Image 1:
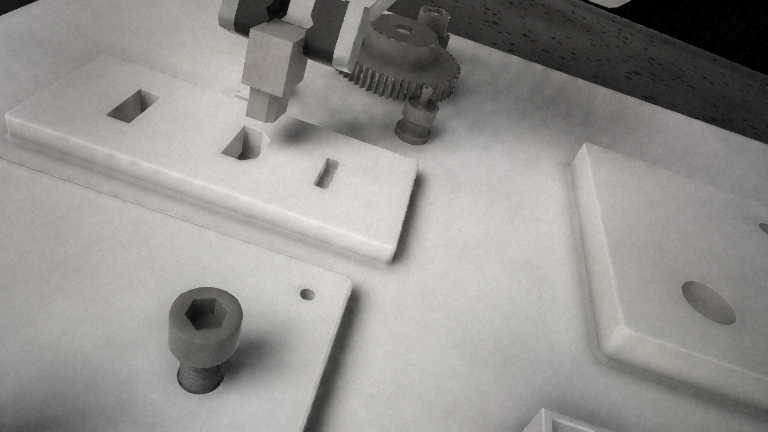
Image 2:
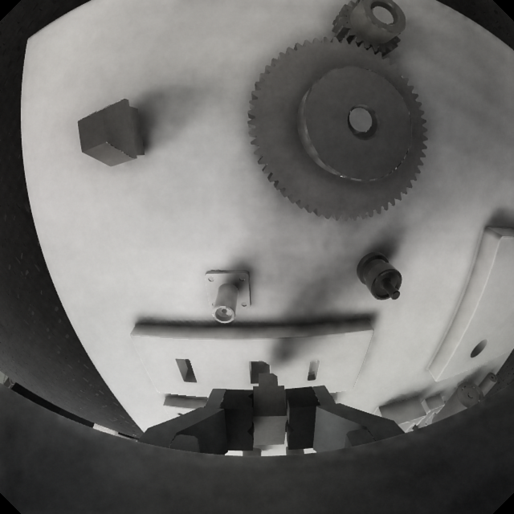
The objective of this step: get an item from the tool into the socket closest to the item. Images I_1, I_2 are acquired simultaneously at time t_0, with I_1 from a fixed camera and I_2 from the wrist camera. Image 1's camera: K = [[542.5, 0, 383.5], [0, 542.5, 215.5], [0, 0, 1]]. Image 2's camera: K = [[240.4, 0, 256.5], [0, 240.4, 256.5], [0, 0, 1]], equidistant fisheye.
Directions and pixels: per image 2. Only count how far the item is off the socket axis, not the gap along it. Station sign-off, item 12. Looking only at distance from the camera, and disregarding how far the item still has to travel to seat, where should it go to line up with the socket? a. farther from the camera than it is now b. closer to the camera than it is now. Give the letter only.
a
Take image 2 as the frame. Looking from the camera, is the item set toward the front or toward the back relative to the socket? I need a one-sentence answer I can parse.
It is set toward the front.
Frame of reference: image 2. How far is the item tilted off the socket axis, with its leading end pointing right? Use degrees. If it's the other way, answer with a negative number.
0
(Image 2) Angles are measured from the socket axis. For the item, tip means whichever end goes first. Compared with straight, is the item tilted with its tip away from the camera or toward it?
It's tilted with its tip away from the camera.
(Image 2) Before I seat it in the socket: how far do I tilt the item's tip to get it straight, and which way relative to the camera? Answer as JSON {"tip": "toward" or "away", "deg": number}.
{"tip": "toward", "deg": 9}
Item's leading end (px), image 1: (267, 112)
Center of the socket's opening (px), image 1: (247, 143)
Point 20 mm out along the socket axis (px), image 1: (255, 87)
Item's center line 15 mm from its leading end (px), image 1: (276, 66)
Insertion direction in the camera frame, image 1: [-0.27, 0.74, 0.62]
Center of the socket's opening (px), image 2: (259, 373)
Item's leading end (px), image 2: (267, 386)
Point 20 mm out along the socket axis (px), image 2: (260, 407)
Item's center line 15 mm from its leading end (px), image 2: (268, 410)
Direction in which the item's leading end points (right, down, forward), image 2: [0.01, -0.26, 0.97]
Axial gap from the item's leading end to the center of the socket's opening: 10.9 mm
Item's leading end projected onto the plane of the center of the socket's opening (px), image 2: (267, 368)
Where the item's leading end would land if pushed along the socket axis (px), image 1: (263, 141)
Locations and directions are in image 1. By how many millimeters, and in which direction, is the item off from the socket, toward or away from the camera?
2.7 mm away from the camera
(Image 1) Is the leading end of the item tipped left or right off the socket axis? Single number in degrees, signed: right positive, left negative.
-2
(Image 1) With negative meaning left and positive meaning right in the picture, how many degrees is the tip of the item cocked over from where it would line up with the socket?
-2°
